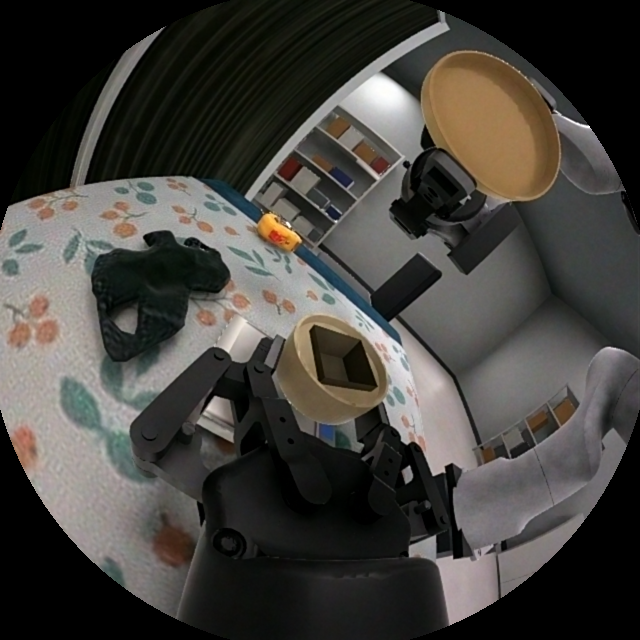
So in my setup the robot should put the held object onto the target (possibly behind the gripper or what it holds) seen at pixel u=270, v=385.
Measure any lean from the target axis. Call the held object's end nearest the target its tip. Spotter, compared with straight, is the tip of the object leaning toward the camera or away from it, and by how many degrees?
Away from the camera, 6°

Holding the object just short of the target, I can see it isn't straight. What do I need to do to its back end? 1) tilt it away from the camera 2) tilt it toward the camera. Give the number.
1

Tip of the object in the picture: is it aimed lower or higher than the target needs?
lower

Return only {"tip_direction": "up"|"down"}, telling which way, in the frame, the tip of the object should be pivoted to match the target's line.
{"tip_direction": "up"}

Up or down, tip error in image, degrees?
Down 6°

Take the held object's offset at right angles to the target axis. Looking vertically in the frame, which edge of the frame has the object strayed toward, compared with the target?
The bottom edge
